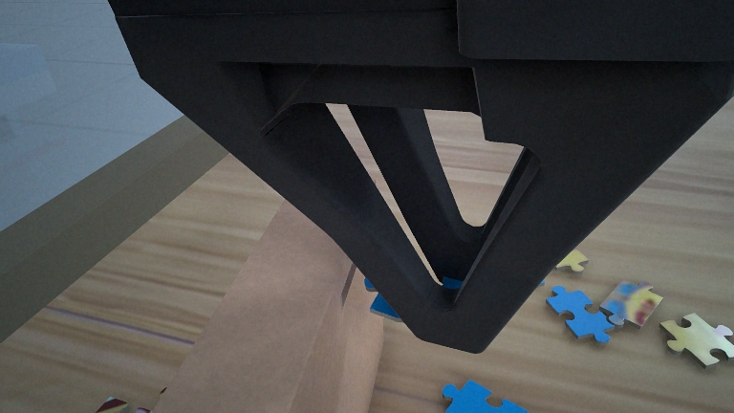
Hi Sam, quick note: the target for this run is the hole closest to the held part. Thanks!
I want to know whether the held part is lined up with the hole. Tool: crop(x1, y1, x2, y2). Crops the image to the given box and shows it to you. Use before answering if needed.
crop(290, 220, 410, 340)
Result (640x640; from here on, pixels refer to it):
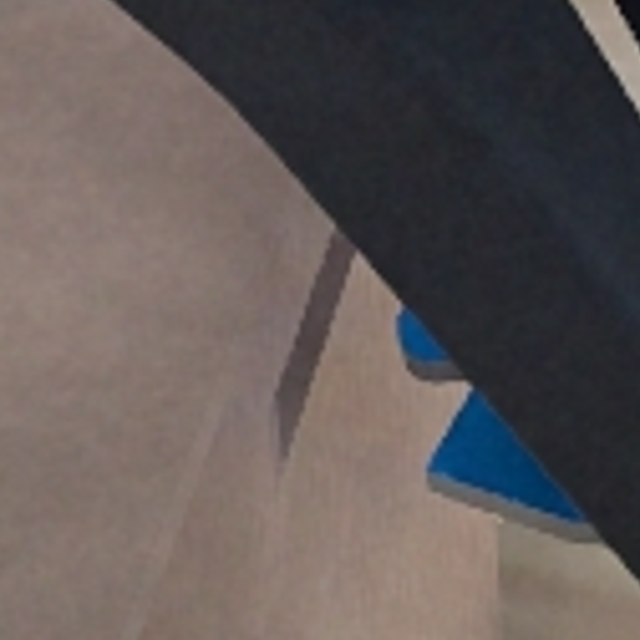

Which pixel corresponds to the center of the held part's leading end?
(407, 313)

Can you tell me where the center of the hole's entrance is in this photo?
(324, 299)

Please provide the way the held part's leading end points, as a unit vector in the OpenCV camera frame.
[-0.88, -0.23, 0.42]

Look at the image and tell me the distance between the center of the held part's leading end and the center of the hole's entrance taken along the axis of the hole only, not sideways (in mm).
3.9 mm

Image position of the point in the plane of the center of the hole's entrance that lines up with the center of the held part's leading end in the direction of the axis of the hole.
(322, 305)

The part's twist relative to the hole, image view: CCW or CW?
CCW

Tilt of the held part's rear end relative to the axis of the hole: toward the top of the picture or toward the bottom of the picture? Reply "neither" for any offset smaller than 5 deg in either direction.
down

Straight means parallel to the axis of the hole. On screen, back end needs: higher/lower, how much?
Higher, 12°

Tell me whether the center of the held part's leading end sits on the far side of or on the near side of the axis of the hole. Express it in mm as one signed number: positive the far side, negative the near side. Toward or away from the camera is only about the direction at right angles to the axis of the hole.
-0.2

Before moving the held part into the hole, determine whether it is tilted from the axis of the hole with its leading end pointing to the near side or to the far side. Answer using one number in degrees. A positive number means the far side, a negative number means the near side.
13

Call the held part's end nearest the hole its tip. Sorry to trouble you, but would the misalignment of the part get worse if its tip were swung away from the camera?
Yes
